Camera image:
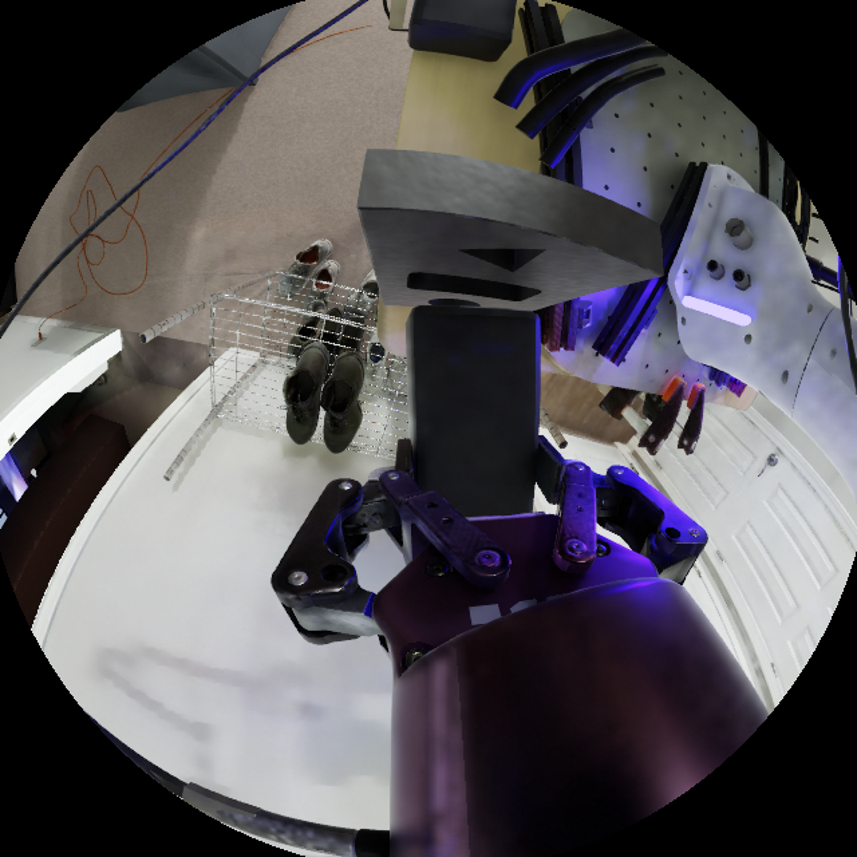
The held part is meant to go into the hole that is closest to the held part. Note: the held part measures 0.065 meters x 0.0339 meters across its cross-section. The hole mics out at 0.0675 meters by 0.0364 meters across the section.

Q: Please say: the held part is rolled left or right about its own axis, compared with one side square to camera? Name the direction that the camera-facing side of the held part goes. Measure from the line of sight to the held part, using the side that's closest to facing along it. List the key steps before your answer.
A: Across its leading end, its midline runs from x=409, y=309 to x=525, y=314
Square to the camera, that would run from x=410, y=313 to x=531, y=311
So it's rolled about 17° right
Final answer: right
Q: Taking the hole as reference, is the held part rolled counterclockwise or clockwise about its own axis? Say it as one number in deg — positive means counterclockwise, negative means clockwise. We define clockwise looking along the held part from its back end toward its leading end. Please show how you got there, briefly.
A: Across its leading end, its midline runs from x=409, y=309 to x=525, y=314
Matched to the hole, that would run from x=409, y=310 to x=527, y=313
So it's rolled about 3° clockwise
Final answer: -3
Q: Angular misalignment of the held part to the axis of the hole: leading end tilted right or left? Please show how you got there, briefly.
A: Leading end at x=471, y=310
50 mm back along its center line: x=472, y=407
If it were straight, that would be at x=463, y=407
The difference has a component of 9.2 px right
At about 1.93 px/mm, that's 9.2 / 1.93 = 4.8 mm
Its back end leans asin(4.8 / 50) = 6° that way, so its leading end points left
Final answer: left
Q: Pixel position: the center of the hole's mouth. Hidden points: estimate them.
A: x=472, y=287
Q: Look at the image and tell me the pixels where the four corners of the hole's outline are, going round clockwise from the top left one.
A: x=408, y=271, x=545, y=291, x=518, y=302, x=406, y=288
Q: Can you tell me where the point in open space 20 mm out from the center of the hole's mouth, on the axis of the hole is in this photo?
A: x=469, y=324
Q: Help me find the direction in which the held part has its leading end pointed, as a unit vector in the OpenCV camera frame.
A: [-0.02, -0.98, -0.20]
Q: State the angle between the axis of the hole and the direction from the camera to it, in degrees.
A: 76°
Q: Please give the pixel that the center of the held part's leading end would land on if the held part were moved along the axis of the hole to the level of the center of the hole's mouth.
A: x=472, y=286
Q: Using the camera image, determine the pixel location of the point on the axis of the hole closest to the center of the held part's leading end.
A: x=470, y=311
